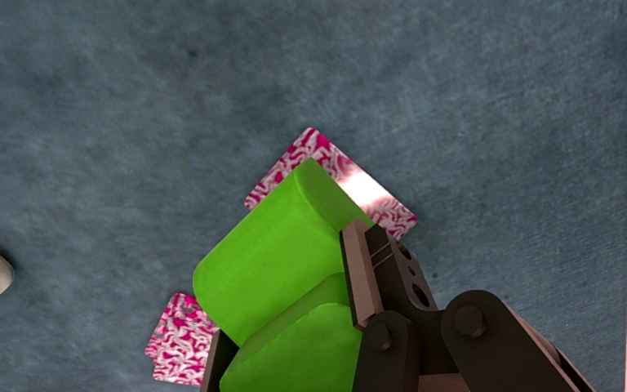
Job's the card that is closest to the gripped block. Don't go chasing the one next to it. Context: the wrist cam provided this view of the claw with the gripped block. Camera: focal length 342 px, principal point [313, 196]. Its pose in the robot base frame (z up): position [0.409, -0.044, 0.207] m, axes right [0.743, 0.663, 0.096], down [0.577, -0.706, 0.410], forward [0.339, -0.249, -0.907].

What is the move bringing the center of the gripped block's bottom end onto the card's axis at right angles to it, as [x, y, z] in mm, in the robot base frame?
[14.3, 8.3, 0.0]
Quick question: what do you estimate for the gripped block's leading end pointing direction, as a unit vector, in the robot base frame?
[0.33, 0.13, -0.94]
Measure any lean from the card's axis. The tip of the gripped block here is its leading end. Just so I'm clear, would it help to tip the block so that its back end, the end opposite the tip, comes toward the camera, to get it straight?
No
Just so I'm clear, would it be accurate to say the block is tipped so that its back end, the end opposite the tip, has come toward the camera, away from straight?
Yes
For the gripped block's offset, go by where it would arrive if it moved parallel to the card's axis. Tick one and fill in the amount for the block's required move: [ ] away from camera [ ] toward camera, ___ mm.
Away from camera, 7 mm
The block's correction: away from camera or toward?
Away from the camera.
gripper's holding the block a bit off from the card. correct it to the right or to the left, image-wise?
to the right
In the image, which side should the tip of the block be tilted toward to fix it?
Left
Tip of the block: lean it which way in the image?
Left
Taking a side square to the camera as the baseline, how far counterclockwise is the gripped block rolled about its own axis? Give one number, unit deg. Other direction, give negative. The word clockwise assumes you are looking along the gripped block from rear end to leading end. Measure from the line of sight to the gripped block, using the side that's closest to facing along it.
-19.3
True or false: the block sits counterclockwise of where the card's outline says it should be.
False.
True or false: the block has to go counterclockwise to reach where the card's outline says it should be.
True.
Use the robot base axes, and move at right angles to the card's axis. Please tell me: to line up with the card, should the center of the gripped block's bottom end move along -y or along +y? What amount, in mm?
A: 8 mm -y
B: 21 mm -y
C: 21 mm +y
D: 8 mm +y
D
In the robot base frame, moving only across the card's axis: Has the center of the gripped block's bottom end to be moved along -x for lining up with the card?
no
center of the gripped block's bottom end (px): [313, 254]
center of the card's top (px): [334, 212]
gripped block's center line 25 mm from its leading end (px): [297, 284]
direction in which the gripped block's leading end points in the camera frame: [0.24, -0.29, 0.93]
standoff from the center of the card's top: 46 mm
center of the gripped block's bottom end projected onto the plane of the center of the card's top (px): [305, 208]
